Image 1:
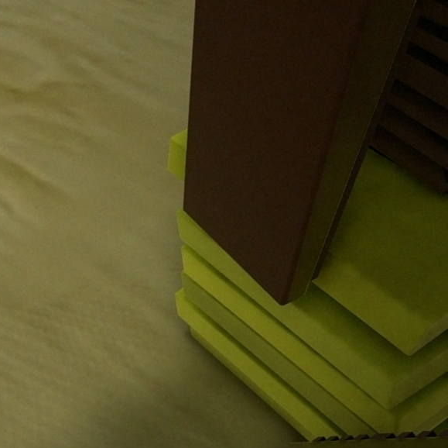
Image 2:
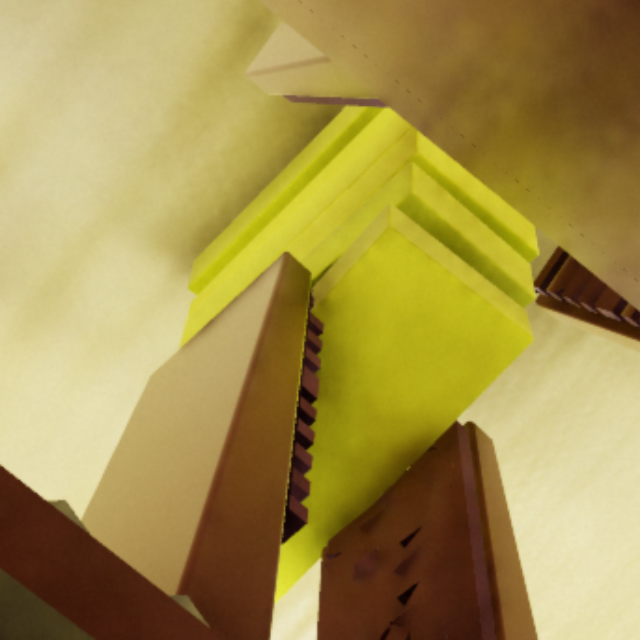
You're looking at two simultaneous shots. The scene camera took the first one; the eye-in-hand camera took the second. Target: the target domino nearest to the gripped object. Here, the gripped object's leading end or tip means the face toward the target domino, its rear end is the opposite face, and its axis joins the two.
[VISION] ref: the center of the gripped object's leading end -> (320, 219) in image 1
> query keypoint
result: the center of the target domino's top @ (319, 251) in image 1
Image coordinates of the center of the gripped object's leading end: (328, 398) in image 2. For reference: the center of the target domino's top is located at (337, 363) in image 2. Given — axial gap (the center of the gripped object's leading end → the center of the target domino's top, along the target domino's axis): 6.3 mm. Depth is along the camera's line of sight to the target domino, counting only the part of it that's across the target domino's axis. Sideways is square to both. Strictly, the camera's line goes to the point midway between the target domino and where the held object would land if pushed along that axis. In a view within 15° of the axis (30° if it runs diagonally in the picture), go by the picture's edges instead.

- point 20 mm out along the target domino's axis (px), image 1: (325, 155)
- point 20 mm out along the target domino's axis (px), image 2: (329, 479)
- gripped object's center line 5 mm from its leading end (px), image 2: (326, 420)
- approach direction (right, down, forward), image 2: [-0.01, -0.55, 0.84]
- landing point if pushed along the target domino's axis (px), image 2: (330, 364)
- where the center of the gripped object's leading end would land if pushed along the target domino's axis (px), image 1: (318, 247)
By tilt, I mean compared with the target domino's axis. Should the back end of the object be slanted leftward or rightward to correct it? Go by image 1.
It should be slanted leftward.
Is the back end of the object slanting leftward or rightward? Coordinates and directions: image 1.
It slants rightward.
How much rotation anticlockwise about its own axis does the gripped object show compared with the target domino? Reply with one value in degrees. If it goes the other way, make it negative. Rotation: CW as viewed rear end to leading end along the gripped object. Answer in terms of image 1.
+4
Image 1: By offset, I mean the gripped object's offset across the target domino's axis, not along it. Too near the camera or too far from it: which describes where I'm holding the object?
Too far from it.
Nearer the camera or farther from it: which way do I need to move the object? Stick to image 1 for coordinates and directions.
Nearer the camera.
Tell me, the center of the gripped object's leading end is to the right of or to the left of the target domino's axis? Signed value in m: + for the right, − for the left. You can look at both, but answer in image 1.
0.000
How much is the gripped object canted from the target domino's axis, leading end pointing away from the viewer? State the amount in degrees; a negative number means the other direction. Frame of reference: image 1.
+1
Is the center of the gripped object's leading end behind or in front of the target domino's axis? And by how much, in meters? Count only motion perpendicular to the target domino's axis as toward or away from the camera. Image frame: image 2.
0.000 m
